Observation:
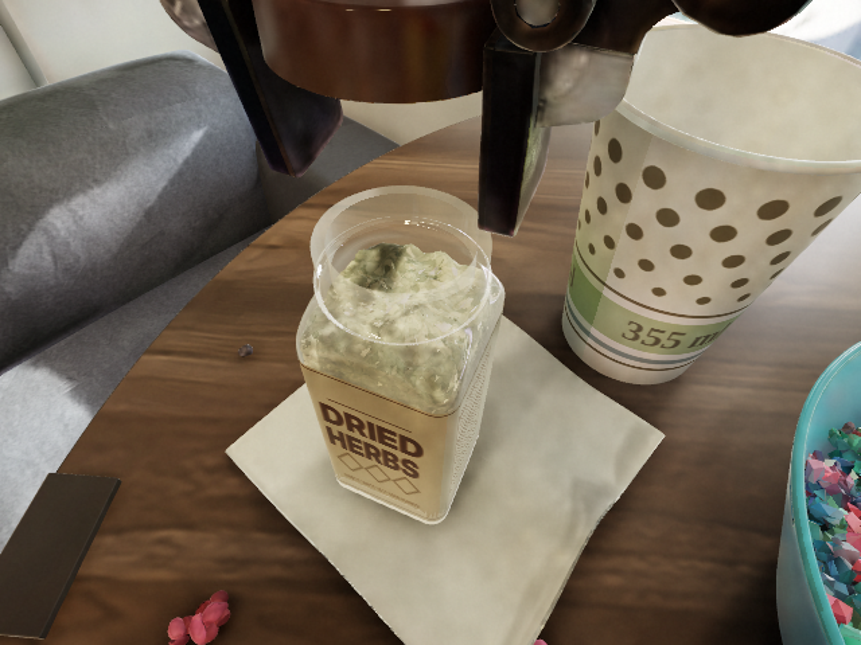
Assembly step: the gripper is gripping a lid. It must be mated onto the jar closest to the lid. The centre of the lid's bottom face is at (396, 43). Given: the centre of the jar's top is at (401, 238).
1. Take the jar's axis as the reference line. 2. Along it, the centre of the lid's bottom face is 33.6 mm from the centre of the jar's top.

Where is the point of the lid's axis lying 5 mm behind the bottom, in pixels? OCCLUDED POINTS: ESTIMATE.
(395, 10)
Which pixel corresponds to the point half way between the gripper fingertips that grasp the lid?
(407, 177)
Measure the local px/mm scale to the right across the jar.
4.8
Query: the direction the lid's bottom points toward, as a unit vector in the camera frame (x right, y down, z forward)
[-0.02, 0.65, 0.76]
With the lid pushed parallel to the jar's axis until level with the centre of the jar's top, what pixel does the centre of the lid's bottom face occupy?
(401, 204)
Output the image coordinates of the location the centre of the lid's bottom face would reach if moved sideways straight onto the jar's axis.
(395, 73)
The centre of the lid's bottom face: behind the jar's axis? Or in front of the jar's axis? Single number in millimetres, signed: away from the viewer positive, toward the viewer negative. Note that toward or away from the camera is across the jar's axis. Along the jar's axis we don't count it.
12
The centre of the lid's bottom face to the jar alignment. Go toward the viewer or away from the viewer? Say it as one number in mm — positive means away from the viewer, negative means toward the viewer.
-12
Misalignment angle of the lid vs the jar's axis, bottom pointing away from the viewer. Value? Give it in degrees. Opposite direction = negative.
-0.2
